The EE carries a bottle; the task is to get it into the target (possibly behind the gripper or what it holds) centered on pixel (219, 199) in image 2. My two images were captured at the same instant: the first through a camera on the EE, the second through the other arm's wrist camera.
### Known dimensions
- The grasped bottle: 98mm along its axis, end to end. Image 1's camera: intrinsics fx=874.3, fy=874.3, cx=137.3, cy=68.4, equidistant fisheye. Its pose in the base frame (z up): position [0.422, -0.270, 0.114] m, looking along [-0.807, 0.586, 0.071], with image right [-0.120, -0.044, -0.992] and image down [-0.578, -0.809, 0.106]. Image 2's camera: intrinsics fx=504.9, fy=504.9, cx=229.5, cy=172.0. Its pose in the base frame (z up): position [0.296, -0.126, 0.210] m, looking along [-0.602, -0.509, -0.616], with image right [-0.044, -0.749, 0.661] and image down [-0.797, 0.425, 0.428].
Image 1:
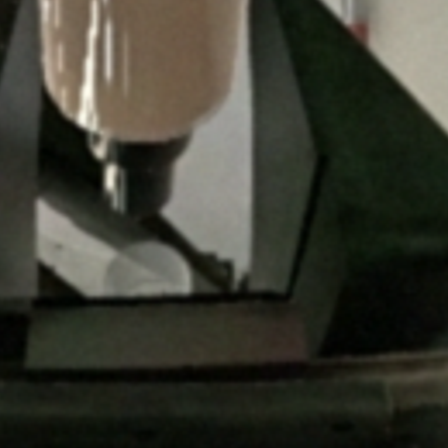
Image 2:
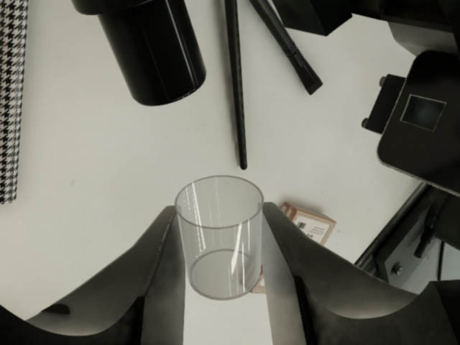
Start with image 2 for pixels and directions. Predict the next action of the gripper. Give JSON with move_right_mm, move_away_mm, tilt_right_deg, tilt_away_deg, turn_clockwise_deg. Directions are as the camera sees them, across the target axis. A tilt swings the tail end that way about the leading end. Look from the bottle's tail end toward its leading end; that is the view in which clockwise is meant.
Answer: {"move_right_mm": 8.6, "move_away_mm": 5.7, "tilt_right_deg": 13, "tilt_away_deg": 3, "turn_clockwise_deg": 0}
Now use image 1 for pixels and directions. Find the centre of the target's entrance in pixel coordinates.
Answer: (147, 282)
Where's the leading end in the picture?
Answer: (138, 190)
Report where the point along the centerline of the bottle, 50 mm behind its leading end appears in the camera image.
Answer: (142, 25)
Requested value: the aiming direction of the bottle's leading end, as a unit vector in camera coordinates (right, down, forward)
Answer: [-0.01, 0.71, 0.70]
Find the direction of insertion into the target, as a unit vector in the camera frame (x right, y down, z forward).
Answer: [0.07, 0.55, 0.83]
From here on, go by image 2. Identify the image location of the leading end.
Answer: (170, 87)
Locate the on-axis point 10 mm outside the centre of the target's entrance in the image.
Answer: (216, 166)
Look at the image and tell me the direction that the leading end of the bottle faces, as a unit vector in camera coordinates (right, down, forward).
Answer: [0.26, 0.77, 0.59]
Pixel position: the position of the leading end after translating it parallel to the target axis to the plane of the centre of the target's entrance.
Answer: (185, 216)
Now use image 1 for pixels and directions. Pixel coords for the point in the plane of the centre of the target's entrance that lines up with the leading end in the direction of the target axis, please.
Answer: (147, 245)
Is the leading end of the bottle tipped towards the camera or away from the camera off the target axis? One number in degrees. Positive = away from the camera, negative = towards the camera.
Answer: -11
